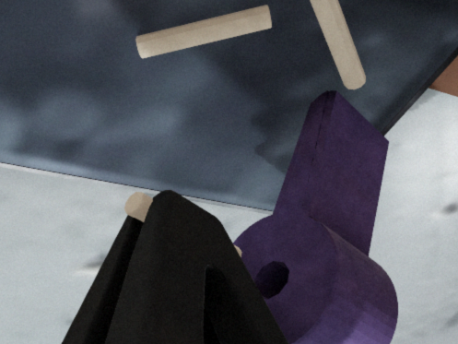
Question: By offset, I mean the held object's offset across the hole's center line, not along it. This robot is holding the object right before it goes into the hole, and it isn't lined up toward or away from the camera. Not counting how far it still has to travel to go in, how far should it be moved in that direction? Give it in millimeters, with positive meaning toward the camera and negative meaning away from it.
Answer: -3.9 mm

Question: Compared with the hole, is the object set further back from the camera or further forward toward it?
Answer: Further forward

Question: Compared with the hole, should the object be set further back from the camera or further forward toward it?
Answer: Further back
